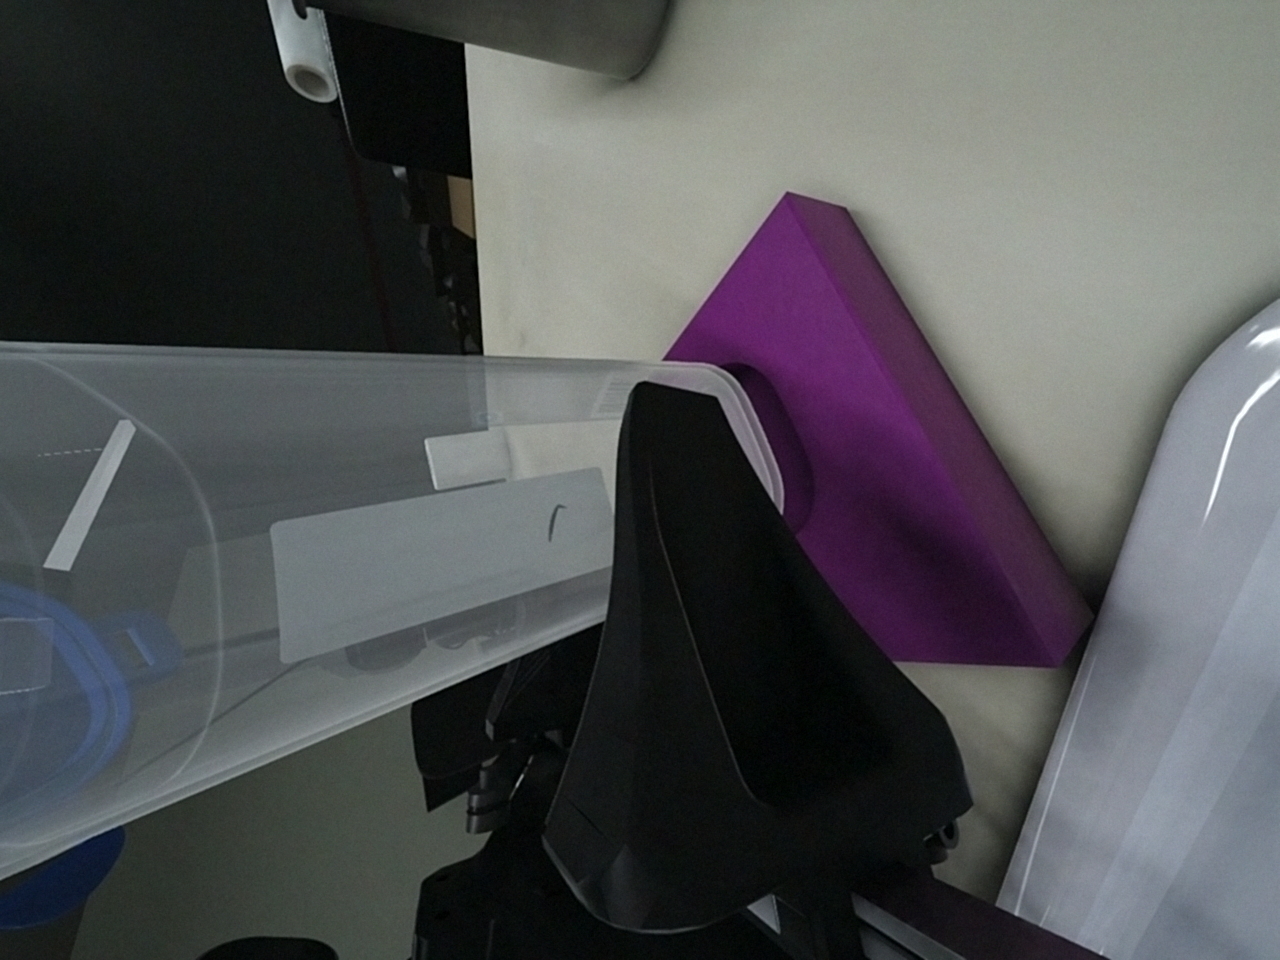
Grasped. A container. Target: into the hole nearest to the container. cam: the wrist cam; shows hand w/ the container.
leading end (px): [706, 471]
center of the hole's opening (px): [726, 464]
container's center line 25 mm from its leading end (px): [640, 483]
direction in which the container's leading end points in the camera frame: [0.86, -0.16, 0.49]
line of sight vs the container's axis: 51.1°
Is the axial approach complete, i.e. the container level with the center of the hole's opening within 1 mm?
no
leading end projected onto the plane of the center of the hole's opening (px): [735, 464]
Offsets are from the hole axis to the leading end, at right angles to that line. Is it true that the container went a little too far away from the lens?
No
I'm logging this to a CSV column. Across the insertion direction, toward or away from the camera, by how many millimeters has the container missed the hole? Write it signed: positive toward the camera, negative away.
4.2
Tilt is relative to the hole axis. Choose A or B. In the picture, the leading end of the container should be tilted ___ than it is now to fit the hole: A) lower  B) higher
B
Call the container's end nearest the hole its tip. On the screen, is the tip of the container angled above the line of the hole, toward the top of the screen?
No
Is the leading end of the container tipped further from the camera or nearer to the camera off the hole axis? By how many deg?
0.6° nearer
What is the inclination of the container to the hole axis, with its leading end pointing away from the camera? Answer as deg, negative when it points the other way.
-0.6
